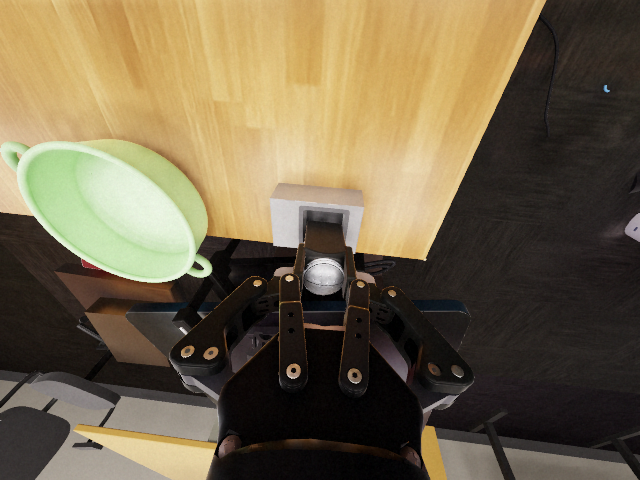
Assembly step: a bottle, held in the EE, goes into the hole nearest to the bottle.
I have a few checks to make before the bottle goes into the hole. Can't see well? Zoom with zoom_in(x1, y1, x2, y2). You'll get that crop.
zoom_in(230, 190, 400, 360)
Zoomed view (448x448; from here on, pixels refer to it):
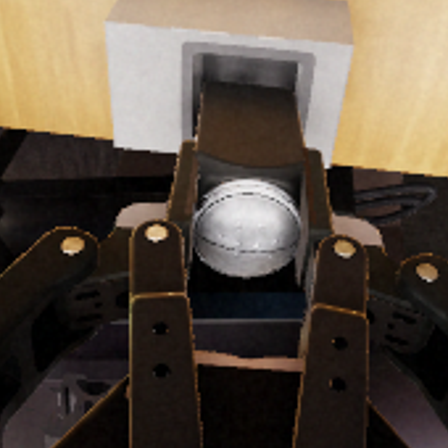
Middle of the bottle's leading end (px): (243, 123)
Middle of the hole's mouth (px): (244, 102)
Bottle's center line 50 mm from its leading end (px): (246, 203)
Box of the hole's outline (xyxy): [191, 51, 303, 149]
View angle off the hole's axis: 34 deg
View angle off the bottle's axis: 28 deg
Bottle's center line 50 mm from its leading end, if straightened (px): (230, 220)
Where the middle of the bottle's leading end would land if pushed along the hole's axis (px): (244, 118)
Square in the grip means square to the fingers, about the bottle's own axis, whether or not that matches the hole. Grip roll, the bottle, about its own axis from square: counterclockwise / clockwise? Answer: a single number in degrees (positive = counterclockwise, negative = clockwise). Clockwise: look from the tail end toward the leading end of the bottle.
-2
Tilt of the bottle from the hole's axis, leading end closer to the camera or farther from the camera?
Farther
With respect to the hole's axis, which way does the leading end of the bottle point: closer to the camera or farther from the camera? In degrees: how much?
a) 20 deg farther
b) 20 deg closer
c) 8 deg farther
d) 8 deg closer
c
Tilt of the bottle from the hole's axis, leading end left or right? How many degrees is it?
Left, 4 deg
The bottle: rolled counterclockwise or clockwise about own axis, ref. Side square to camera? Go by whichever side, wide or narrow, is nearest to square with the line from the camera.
Clockwise
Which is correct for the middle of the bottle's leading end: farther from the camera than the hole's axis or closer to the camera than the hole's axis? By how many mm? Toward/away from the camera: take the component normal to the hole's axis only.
Farther, 6.9 mm
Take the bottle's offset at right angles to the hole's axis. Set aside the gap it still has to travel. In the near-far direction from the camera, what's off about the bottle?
It's too far from the camera.
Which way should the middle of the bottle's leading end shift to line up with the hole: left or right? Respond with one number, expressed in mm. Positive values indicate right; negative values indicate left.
-0.9
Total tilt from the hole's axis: 9 deg
